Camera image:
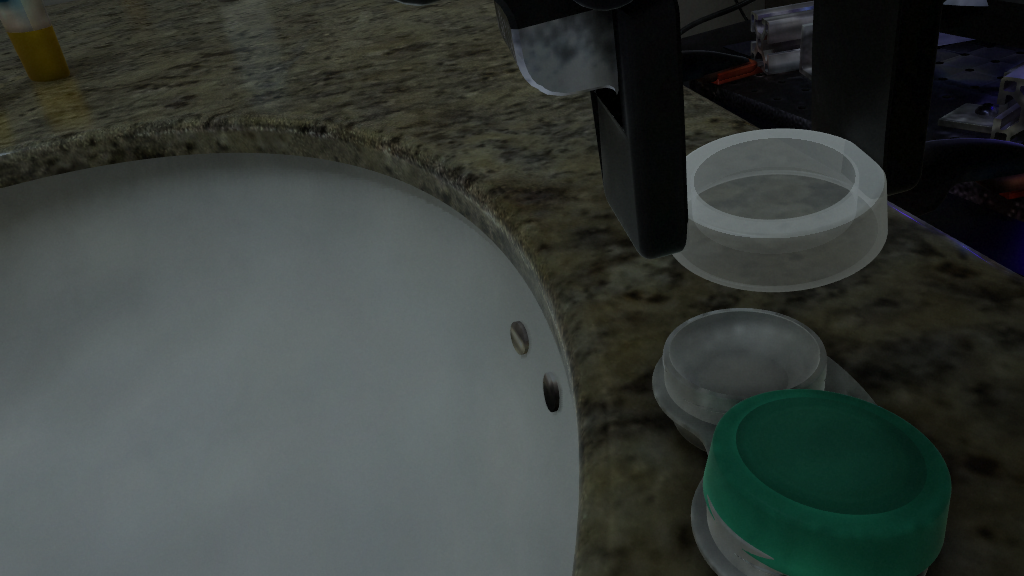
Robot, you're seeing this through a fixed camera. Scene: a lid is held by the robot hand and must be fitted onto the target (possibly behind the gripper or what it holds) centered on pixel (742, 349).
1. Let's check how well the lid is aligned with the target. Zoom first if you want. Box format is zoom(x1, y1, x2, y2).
zoom(550, 120, 940, 510)
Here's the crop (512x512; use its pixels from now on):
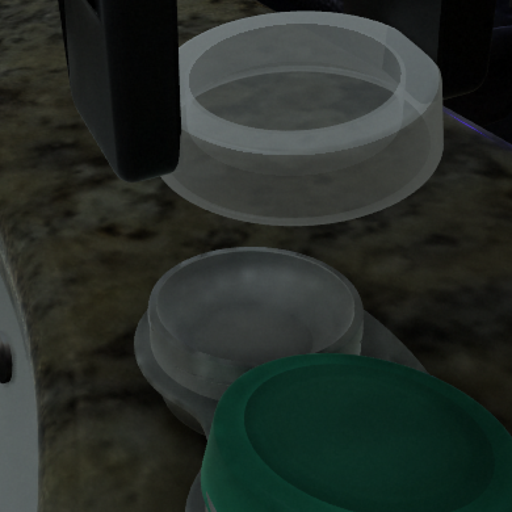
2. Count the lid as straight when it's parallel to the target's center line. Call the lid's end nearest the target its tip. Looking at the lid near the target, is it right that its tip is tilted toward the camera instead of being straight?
No
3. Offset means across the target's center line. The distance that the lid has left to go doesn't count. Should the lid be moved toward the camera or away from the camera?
away from the camera
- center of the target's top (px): [253, 301]
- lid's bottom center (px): [291, 140]
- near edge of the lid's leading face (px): [292, 228]
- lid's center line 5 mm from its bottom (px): [291, 103]
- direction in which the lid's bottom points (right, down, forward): [0.19, 0.78, 0.60]
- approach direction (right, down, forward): [0.14, 0.85, 0.51]
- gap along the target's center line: 0.026 m
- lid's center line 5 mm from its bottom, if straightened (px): [292, 100]
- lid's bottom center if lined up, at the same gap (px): [254, 127]
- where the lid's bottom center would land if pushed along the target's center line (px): [286, 318]
